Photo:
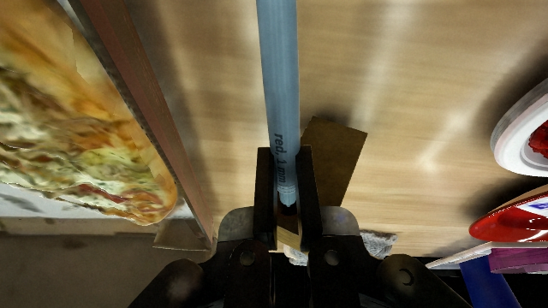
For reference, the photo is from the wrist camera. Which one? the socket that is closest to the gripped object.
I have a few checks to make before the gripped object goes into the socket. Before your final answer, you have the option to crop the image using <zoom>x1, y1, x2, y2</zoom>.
<zoom>230, 150, 330, 250</zoom>
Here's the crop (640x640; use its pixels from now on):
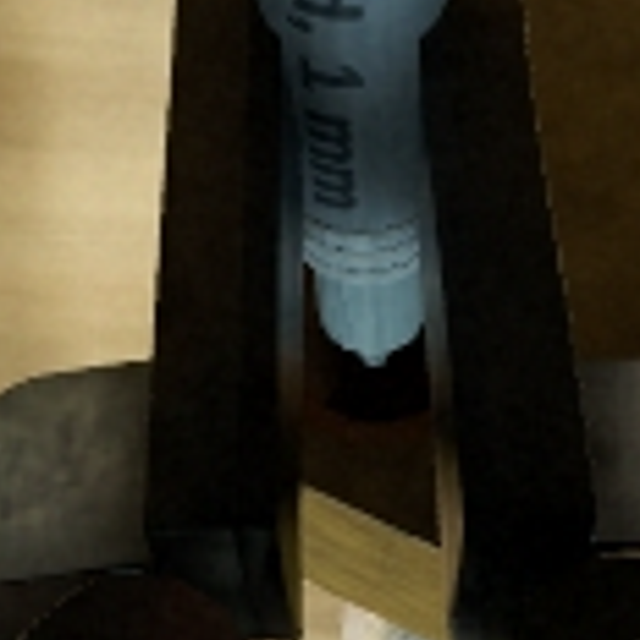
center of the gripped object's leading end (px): (375, 358)
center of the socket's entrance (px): (376, 338)
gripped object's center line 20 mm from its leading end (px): (368, 238)
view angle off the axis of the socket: 22°
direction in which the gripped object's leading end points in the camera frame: [0.08, 0.63, 0.77]
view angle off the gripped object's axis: 27°
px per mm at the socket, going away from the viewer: 10.5
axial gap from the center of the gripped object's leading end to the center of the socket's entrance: 2.6 mm
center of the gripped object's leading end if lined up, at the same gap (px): (376, 326)
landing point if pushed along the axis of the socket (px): (376, 368)
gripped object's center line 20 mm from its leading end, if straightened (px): (369, 260)

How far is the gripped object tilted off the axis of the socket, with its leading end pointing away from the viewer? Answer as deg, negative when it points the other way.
-5

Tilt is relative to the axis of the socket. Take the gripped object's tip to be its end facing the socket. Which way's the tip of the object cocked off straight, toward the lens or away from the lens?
Toward

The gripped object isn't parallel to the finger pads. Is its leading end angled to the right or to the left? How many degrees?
0°

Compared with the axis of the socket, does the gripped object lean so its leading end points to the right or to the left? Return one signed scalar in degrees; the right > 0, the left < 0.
0

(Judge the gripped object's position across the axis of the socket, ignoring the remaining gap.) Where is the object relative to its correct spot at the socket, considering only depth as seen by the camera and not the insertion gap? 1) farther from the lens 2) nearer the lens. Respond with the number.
2
